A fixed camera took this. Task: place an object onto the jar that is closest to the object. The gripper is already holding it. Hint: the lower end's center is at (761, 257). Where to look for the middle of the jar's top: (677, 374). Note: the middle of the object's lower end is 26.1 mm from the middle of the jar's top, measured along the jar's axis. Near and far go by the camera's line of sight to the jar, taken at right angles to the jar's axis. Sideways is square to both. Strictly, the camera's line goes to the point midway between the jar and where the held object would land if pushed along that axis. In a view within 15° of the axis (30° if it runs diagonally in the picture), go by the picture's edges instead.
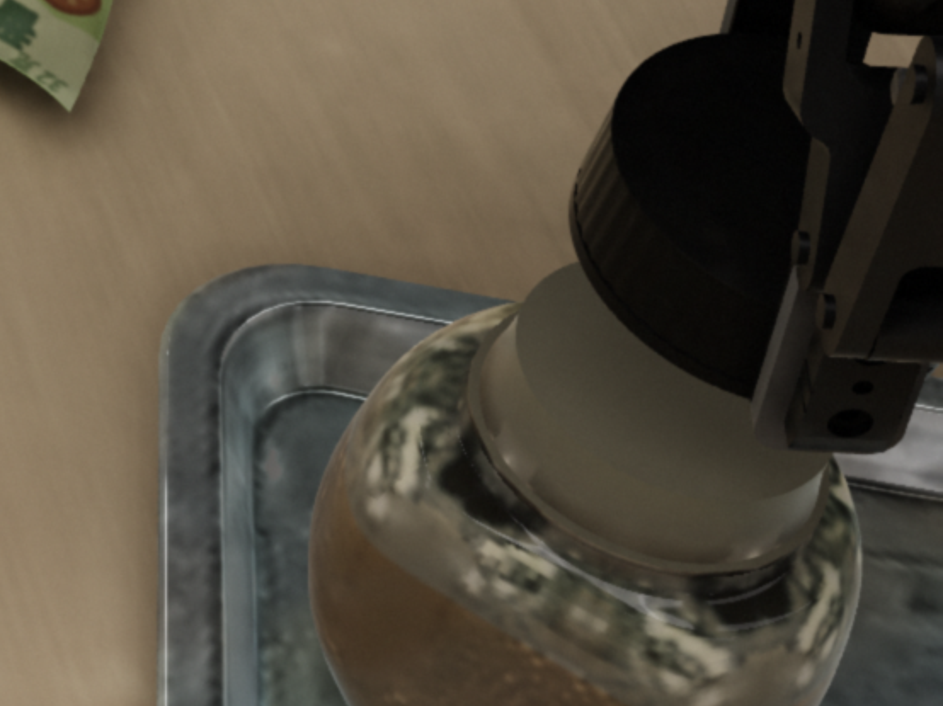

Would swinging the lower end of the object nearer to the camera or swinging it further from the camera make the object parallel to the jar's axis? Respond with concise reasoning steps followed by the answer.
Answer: Lower end at (761, 257)
10 mm back along its center line: (785, 215)
If it were straight, that would be at (785, 212)
The difference has a component of 2.1 px nearer to the camera
At about 3.89 px/mm, that's 2.1 / 3.89 = 0.5 mm
Its tail end leans asin(0.5 / 10) = 3° that way, so its lower end points further from the camera
Answer: nearer
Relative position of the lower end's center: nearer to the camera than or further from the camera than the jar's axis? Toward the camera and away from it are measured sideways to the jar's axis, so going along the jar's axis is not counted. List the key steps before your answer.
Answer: Lower end at (761, 257), jar at (677, 374)
Gap along the axis ≈ 26.1 mm
Pushed straight on, it lands at (700, 369)
Its miss has a component of 14.2 px further from the camera
Scale that way ≈ 3.94 px/mm
Offset = 14.2 / 3.94 = 3.6 mm
Answer: further
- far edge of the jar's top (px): (728, 281)
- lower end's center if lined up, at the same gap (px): (737, 262)
